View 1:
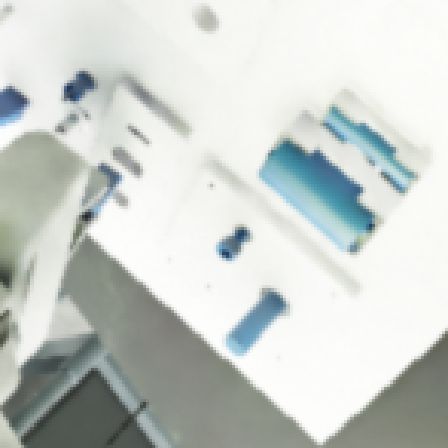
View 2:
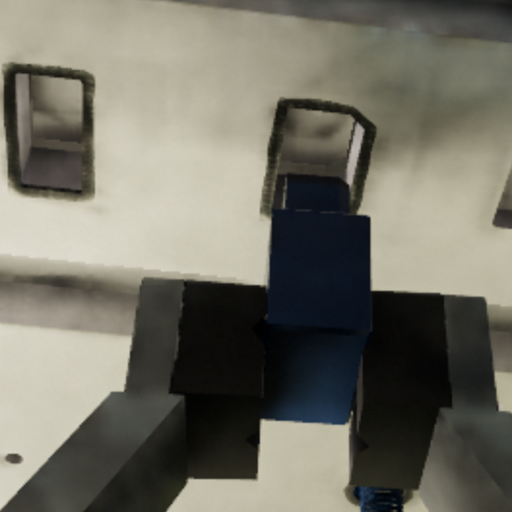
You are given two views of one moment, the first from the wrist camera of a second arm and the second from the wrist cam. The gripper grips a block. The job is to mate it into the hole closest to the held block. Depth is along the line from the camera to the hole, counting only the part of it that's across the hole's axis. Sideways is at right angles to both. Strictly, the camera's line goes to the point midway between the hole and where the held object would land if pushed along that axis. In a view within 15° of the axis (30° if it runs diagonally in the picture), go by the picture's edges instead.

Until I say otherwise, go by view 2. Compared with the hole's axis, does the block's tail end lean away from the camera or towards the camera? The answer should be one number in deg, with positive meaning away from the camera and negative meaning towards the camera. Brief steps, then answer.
Leading end at (312, 216)
20 mm back along its center line: (309, 346)
If it were straight, that would be at (310, 335)
The difference has a component of 11.2 px away from the camera
At about 5.34 px/mm, that's 11.2 / 5.34 = 2.1 mm
Its tail end leans asin(2.1 / 20) = 6° that way, so its leading end points towards the camera
=> +6
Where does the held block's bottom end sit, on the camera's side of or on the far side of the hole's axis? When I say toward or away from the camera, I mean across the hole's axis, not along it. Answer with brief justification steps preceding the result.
View 2: leading end at (312, 216), hole at (317, 167)
View 1: leading end at (111, 172), hole at (128, 162)
Let g be the gap along the axis, d the offset away from view 2's camera, and s the offset to the right in view 2
s ≈ -0.5 mm
In view 2 it looks 6.4 mm out along the axis: 0.68 g + 0.74 d = 6.4
In view 1 it looks 11.2 mm out along the axis: 0.85 g - 0.19 d - 0.5 s = 11.2
Solving: g = 12.3 mm, d = -2.6 mm
=> Camera's side
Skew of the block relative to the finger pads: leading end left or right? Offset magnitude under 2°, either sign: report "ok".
ok
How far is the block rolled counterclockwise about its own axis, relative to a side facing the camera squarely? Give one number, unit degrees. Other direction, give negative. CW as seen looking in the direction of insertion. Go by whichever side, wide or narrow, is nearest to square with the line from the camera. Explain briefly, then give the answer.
Across its leading end, its midline runs from (281, 213) to (343, 218)
Square to the camera, that would run from (281, 215) to (344, 217)
So it's rolled about 5° clockwise
=> -5
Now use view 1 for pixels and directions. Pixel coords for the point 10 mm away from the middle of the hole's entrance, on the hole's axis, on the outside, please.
(117, 172)
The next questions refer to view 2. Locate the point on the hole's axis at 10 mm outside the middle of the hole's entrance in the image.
(316, 218)
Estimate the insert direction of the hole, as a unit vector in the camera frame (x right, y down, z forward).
[0.01, -0.71, 0.70]
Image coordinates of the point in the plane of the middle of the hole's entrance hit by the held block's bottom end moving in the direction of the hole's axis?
(313, 152)
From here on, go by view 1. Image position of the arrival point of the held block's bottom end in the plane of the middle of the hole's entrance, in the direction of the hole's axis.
(124, 160)
